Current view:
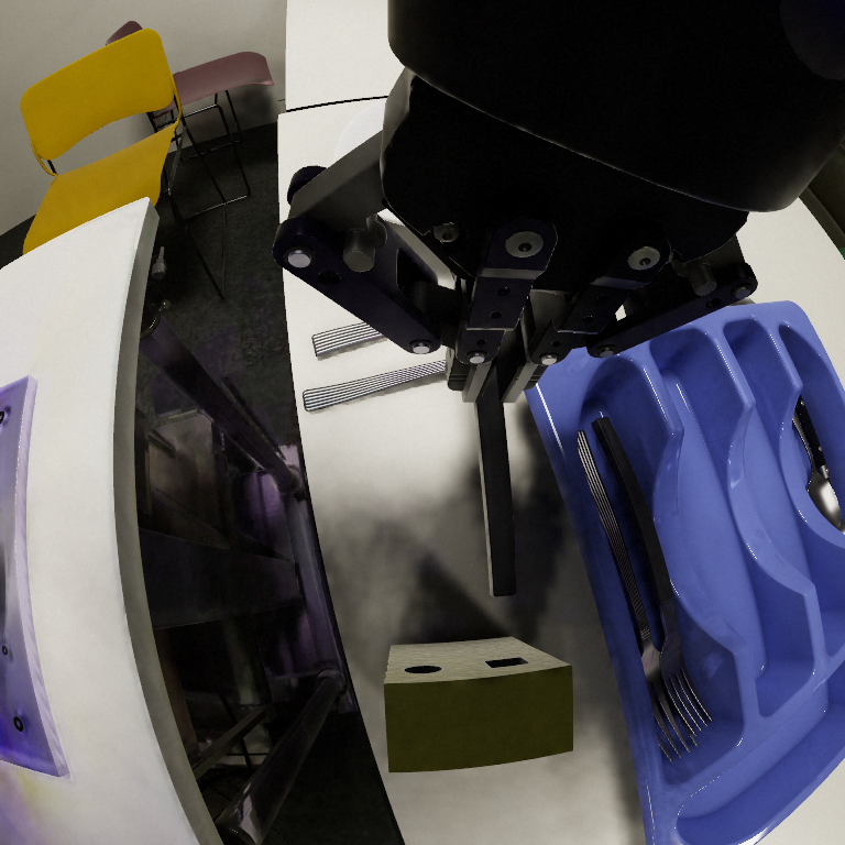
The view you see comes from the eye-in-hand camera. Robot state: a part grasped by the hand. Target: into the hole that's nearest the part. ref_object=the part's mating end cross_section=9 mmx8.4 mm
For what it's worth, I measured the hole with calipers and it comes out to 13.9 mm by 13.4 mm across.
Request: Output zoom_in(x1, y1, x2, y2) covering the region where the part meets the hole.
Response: zoom_in(420, 490, 630, 700)
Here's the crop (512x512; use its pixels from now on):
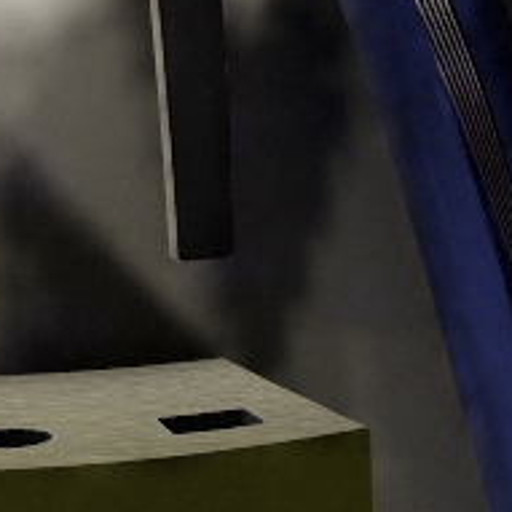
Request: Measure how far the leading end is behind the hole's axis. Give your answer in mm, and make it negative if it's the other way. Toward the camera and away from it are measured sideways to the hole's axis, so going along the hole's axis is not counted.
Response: -1.3
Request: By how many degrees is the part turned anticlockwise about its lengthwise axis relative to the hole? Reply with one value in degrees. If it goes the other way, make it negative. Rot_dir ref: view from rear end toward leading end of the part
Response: -2
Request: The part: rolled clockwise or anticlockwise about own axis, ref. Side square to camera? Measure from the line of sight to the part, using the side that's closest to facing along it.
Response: Anticlockwise
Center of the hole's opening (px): [210, 421]
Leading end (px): [201, 258]
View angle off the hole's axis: 78°
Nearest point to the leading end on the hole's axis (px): [202, 257]
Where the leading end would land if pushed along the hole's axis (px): [209, 422]
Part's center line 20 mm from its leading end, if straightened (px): [193, 128]
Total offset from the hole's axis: 1.3 mm
